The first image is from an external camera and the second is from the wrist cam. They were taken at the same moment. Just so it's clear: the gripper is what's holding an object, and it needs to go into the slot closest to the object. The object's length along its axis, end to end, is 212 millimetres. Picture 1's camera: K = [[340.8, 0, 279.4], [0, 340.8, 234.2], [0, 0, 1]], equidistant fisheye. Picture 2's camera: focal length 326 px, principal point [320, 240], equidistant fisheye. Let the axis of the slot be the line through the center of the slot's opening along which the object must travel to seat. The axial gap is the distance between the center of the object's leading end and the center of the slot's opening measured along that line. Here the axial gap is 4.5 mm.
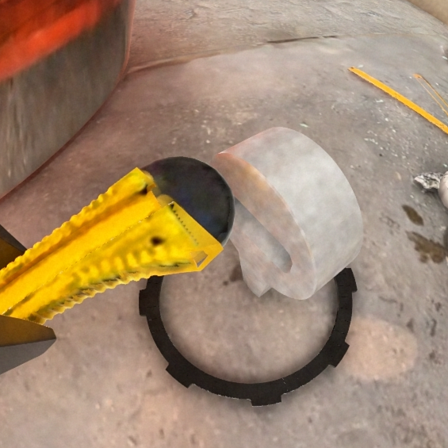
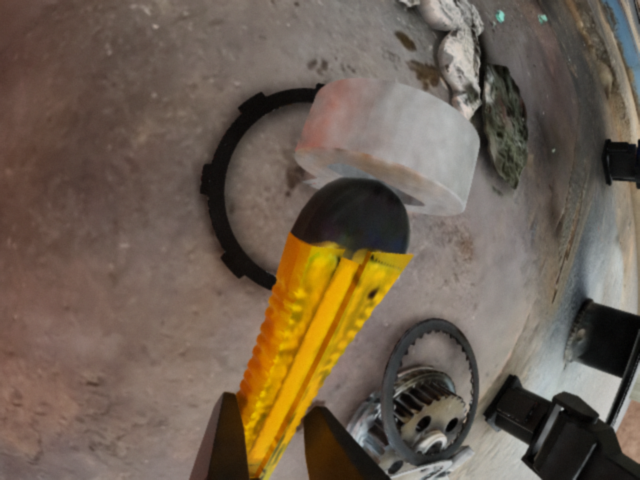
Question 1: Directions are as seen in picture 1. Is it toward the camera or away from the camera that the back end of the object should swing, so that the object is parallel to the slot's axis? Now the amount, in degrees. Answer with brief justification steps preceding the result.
If it were straight, the object would be seen about 68° from end-on
It's seen about 74° from end-on
Its back end leans 74 - 68 = 6° away from the camera, so its leading end points toward the camera
Final answer: 6° toward

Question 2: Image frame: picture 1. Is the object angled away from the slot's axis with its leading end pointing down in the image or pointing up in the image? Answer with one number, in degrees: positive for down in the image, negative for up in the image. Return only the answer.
1

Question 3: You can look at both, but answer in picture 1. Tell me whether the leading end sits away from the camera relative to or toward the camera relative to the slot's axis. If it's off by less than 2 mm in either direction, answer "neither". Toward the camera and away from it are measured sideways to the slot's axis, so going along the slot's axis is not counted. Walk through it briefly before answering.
Picture 1: leading end at [225, 183], slot at [254, 231]
Picture 2: leading end at [381, 184], slot at [377, 186]
Let g be the gap along the axis, d the offset away from picture 1's camera, and s the offset downward in picture 1
s ≈ -21.7 mm
In picture 1 it looks -0.7 mm out along the axis: 0.93 g + 0.37 d + 0.03 s = -0.7
In picture 2 it looks 0.9 mm across the axis (right is positive): -0.9 d + 0.43 s = 0.9
Solving: g = 4.5 mm, d = -11.4 mm
Final answer: Toward
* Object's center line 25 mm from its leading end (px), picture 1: [165, 217]
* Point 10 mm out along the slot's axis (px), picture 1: [235, 244]
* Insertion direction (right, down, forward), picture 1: [0.74, -0.52, 0.42]
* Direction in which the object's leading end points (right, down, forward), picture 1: [0.79, -0.51, 0.33]
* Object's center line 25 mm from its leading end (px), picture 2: [349, 258]
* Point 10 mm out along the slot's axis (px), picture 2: [370, 210]
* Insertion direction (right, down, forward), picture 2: [0.32, -0.95, 0.01]
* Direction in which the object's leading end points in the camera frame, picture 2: [0.41, -0.91, -0.02]
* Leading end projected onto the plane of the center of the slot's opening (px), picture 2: [385, 170]
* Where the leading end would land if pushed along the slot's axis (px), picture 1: [235, 177]

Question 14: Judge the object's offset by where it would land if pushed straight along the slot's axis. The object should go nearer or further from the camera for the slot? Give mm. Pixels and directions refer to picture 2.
Further, 24.5 mm.

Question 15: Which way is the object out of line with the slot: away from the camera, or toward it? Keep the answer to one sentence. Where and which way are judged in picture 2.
It is out of line toward the camera.
